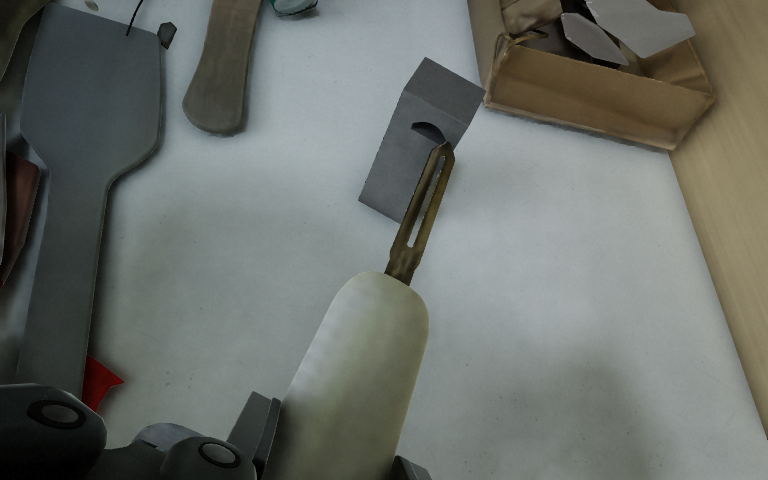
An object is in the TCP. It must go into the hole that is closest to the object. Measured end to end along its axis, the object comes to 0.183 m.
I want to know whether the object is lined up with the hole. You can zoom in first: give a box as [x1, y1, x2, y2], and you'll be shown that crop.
[370, 70, 500, 200]
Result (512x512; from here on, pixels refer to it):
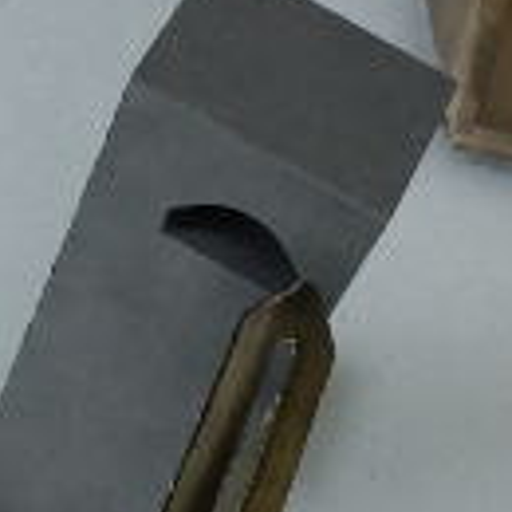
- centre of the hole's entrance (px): [235, 241]
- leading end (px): [310, 283]
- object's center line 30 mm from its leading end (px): [225, 496]
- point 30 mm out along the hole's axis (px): [116, 451]
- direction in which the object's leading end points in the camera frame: [0.33, -0.74, 0.59]
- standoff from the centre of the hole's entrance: 1 mm
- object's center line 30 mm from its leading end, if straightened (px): [197, 500]
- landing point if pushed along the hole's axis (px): [314, 276]
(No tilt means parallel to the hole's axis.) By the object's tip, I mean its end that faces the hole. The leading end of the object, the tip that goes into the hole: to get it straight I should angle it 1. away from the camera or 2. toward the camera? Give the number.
2
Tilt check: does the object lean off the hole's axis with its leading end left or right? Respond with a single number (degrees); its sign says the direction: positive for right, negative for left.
-4
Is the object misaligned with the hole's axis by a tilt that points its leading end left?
yes
